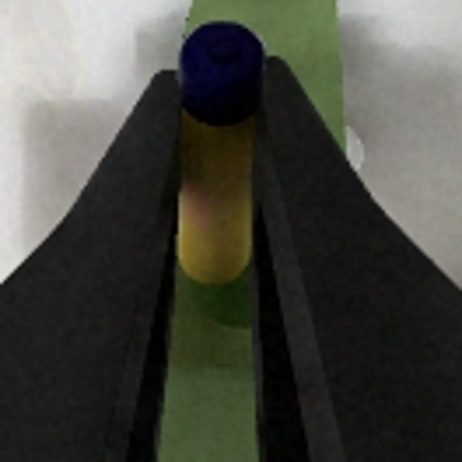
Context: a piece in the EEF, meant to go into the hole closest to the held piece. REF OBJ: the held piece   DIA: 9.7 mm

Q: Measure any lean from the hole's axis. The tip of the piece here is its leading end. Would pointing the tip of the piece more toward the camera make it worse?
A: No
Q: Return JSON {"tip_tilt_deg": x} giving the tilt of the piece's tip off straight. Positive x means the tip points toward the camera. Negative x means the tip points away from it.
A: {"tip_tilt_deg": -18}
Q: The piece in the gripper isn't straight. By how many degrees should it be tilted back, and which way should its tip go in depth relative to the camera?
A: 18°, tip toward the camera
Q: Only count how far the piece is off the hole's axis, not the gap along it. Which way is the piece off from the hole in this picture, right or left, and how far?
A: Left, 4.1 mm
